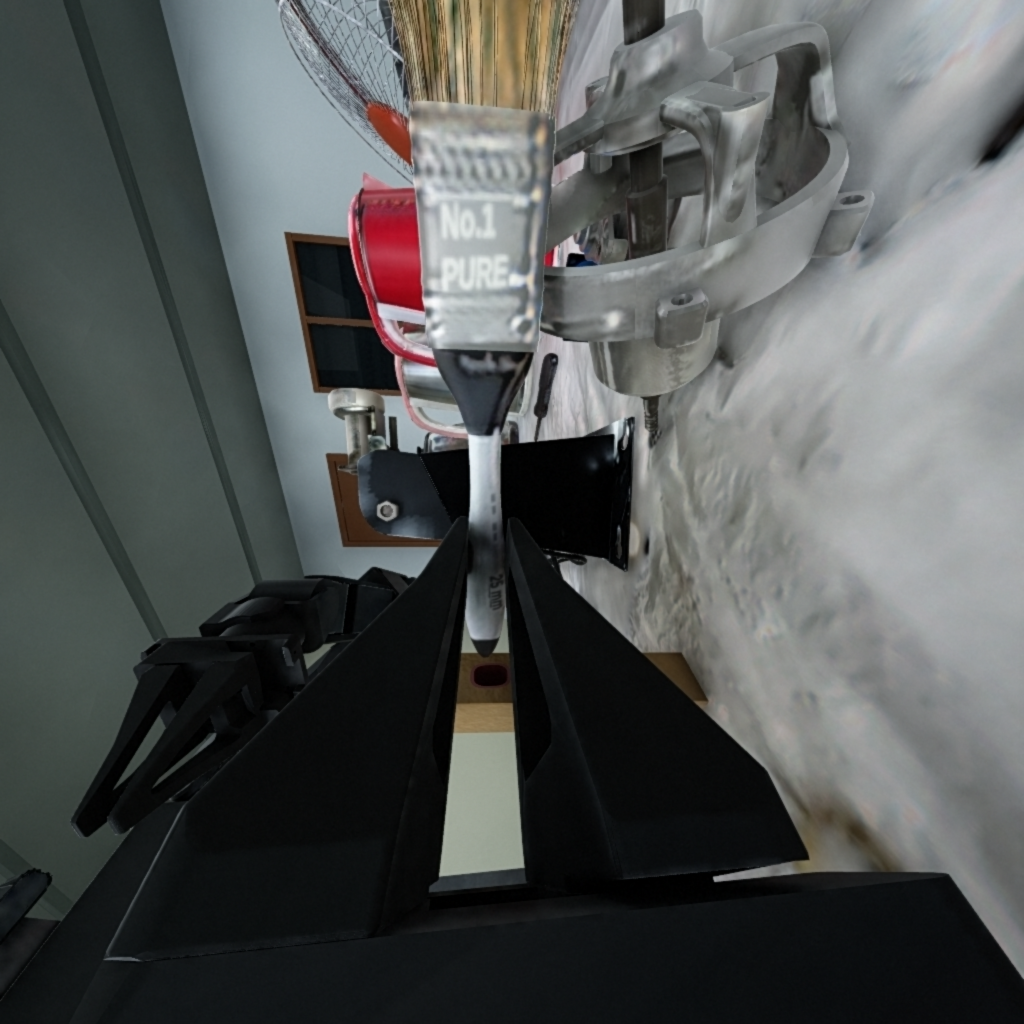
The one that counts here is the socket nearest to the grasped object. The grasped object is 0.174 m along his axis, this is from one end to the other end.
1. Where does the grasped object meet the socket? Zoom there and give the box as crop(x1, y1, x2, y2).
crop(370, 550, 540, 720)
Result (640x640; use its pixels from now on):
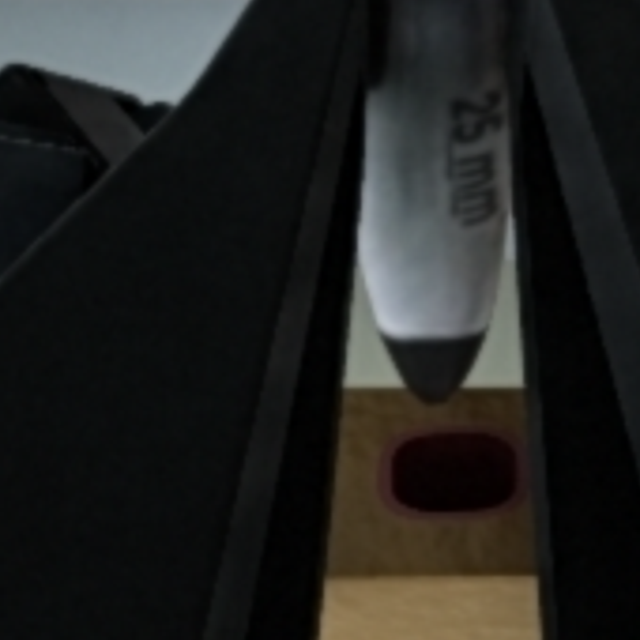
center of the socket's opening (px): (454, 471)
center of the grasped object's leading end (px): (435, 392)
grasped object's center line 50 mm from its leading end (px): (421, 25)
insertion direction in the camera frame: [-0.06, 0.86, 0.51]
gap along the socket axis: 7.3 mm
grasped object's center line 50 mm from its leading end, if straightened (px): (444, 26)
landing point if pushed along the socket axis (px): (434, 433)

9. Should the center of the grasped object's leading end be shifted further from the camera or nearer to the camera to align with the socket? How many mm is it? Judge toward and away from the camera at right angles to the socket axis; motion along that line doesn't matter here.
nearer, 4.3 mm

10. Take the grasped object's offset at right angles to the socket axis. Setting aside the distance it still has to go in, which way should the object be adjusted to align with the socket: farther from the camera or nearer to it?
Nearer

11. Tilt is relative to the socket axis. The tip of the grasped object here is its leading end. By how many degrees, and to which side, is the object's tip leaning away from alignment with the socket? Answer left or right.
2.2 degrees, right

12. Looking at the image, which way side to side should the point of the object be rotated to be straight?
Left

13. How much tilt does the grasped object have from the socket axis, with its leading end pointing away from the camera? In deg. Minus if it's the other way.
-0.2
